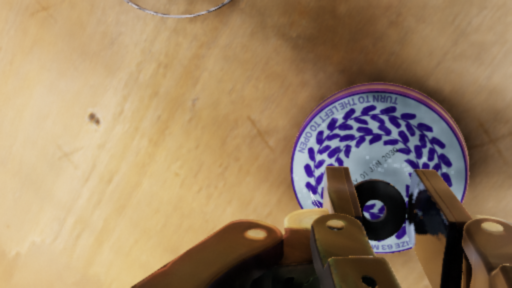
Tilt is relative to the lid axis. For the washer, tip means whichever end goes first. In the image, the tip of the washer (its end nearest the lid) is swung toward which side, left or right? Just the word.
left

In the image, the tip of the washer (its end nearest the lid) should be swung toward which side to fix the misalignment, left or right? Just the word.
right

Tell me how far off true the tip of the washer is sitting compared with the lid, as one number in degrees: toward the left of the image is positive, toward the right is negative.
11.1°

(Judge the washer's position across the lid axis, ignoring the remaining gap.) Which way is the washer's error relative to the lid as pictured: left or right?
Right

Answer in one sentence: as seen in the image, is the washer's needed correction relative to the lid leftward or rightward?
Its needed correction is leftward.

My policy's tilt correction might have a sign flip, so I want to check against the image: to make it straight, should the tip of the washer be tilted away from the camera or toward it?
The tip should be tilted toward the camera.

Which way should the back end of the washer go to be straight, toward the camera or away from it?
Away from the camera, by 7.4°.

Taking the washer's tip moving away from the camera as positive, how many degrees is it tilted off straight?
7.4°
